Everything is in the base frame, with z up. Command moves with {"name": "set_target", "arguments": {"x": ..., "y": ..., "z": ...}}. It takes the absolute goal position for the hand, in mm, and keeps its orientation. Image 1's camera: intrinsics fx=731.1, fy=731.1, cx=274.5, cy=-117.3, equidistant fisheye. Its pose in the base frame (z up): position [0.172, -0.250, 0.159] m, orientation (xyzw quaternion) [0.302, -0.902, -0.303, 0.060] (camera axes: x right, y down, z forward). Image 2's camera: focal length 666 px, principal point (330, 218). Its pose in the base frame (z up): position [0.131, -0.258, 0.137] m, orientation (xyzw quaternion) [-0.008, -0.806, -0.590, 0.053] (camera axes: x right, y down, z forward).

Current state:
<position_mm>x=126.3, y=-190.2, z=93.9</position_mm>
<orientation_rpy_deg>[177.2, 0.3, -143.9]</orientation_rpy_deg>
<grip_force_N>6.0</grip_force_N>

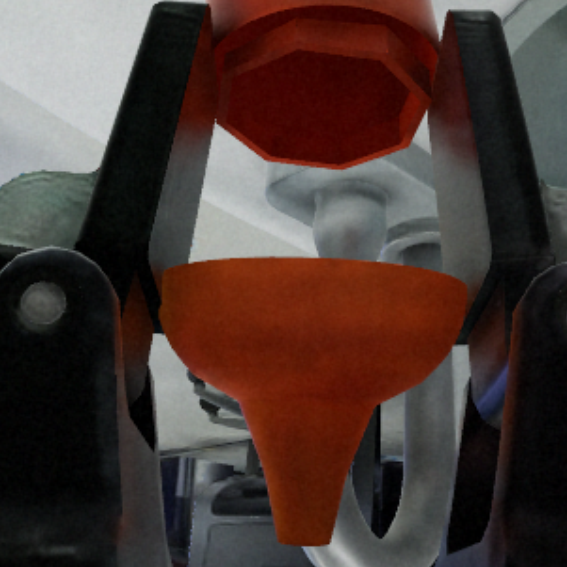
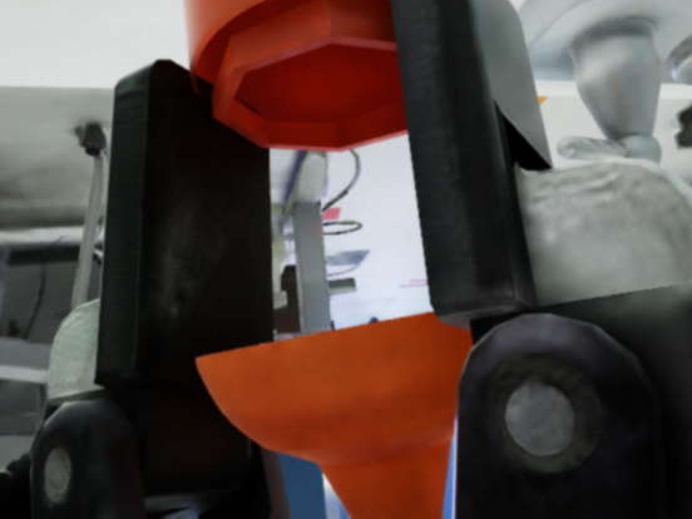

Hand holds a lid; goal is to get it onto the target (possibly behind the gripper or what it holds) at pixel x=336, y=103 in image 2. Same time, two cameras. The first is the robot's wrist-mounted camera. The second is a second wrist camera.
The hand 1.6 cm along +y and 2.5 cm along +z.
{"name": "set_target", "arguments": {"x": 126.3, "y": -174.2, "z": 118.9}}
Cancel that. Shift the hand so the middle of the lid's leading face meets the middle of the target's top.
{"name": "set_target", "arguments": {"x": 126.2, "y": -190.2, "z": 67.5}}
